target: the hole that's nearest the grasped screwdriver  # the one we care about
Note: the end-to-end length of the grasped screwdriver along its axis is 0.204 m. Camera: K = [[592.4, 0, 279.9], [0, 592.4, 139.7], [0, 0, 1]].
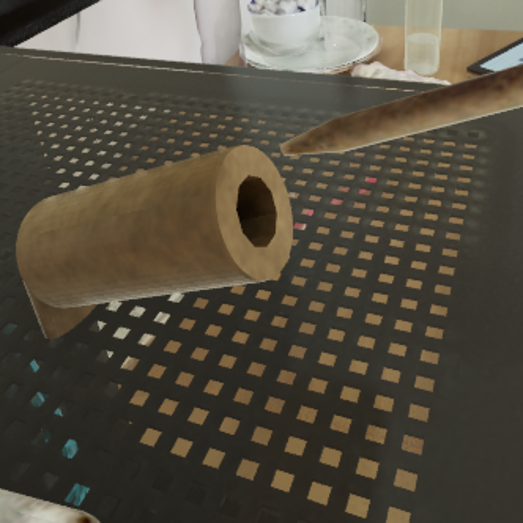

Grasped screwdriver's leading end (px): [283, 149]
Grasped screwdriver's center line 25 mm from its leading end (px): [483, 97]
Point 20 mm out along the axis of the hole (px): [392, 183]
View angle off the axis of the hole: 57°
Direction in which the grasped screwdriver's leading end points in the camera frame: [-0.84, 0.23, 0.50]
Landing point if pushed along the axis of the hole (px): [229, 163]
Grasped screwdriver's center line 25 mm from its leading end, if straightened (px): [484, 97]
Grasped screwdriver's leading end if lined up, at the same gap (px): [311, 200]
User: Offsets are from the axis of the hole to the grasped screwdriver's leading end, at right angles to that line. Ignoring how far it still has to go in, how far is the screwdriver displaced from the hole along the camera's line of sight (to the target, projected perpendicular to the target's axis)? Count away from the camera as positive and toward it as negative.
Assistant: -4.1 mm
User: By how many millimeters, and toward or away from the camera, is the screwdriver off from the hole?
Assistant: 4.1 mm toward the camera.
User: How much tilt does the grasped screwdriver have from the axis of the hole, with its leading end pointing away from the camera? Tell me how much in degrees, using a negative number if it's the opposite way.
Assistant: 1
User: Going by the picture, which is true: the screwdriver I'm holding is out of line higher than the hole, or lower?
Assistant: higher
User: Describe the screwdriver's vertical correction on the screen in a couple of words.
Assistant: Move it down
